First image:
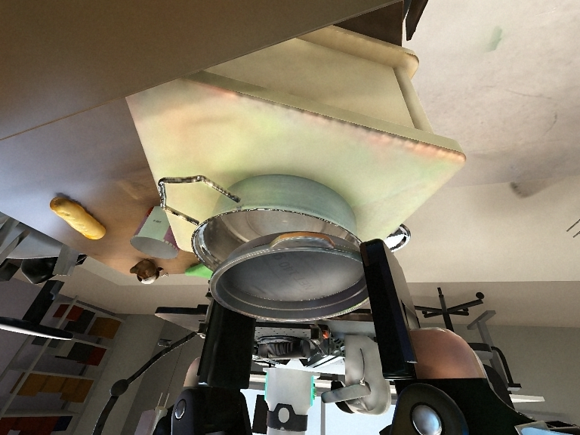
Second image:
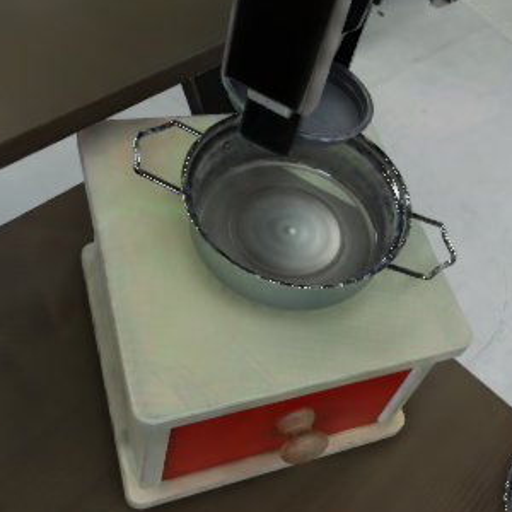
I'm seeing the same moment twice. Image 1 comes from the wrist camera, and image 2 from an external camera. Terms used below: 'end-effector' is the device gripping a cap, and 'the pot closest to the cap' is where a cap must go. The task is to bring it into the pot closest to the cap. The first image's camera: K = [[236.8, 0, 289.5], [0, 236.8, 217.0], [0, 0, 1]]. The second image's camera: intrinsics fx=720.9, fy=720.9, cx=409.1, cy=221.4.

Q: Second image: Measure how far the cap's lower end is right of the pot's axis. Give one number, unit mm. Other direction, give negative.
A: -13.7
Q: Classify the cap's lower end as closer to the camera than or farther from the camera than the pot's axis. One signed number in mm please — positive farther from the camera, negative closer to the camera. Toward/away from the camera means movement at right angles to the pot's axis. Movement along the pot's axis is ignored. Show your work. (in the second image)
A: The second image: leading end at (295, 103), pot at (302, 190)
The first image: leading end at (295, 273), pot at (279, 263)
Let g be the gap along the axis, d the offset away from the second image's camera, and s the offset to the right in the second image
s ≈ -13.7 mm
In the second image it looks 34.9 mm out along the axis: 0.67 g + 0.74 d + 0.02 s = 34.9
In the first image it looks 3.2 mm out along the axis: 0.9 g - 0.34 d + 0.25 s = 3.2
Solving: g = 18.9 mm, d = 30.5 mm
So: +30.5
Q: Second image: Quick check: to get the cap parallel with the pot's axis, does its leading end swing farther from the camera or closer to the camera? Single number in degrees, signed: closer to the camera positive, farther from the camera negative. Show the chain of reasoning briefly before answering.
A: Leading end at (295, 103)
10 mm back along its center line: (301, 84)
If it were straight, that would be at (299, 86)
The difference has a component of 2.1 px farther from the camera
At about 1.53 px/mm, that's 2.1 / 1.53 = 1.4 mm
Its rear end leans asin(1.4 / 10) = 8° that way, so its leading end points closer to the camera
So: -8
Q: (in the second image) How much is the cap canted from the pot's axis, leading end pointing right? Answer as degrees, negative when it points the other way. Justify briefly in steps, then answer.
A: Leading end at (295, 103)
10 mm back along its center line: (301, 84)
If it were straight, that would be at (299, 86)
The difference has a component of 1.0 px right
At about 2.4 px/mm, that's 1.0 / 2.4 = 0.4 mm
Its rear end leans asin(0.4 / 10) = 2° that way, so its leading end points left
So: -2
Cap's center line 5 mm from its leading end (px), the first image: (296, 284)
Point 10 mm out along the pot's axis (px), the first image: (277, 280)
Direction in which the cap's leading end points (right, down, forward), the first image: [-0.02, -0.75, 0.66]
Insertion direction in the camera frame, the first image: [0.10, -0.80, 0.60]
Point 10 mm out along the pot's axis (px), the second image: (307, 175)
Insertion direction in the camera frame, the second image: [-0.32, 0.60, 0.73]
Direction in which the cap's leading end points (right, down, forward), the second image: [-0.37, 0.69, 0.63]
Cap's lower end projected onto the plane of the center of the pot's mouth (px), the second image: (286, 133)
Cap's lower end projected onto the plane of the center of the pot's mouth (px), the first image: (299, 235)
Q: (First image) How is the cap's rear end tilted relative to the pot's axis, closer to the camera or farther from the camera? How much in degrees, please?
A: 5 degrees closer
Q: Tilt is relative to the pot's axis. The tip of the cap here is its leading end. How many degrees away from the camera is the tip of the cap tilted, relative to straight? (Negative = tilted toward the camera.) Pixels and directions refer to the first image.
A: 5°
